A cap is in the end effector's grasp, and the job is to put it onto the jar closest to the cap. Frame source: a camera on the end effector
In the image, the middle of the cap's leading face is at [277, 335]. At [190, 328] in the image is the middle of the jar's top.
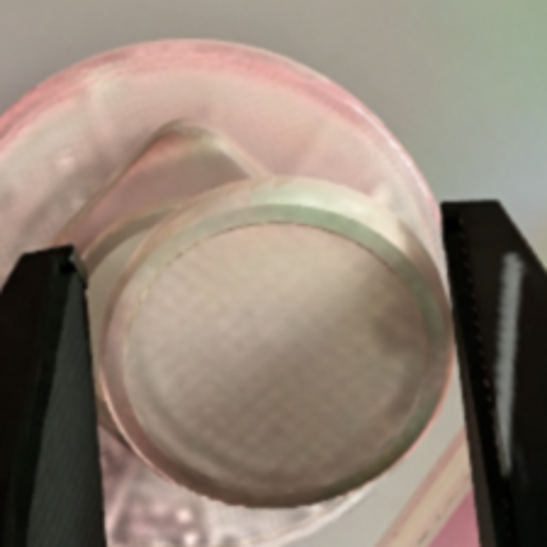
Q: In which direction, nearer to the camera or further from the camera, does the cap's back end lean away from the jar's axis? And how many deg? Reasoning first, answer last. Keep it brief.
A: If it were straight, the cap would be seen about 18° from end-on
It's seen about 22° from end-on
Its back end leans 22 - 18 = 4° further from the camera, so its leading end points nearer to the camera
Answer: 4 degrees further

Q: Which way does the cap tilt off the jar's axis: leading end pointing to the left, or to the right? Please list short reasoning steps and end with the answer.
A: Leading end at [277, 335]
10 mm back along its center line: [272, 379]
If it were straight, that would be at [283, 371]
The difference has a component of 11.1 px to the left
At about 11.94 px/mm, that's 11.1 / 11.94 = 0.9 mm
Its back end leans asin(0.9 / 10) = 5° that way, so its leading end points to the right
Answer: Right
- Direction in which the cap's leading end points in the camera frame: [0.10, -0.34, 0.93]
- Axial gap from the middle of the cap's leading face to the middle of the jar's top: 8.7 mm
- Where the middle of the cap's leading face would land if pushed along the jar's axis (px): [272, 307]
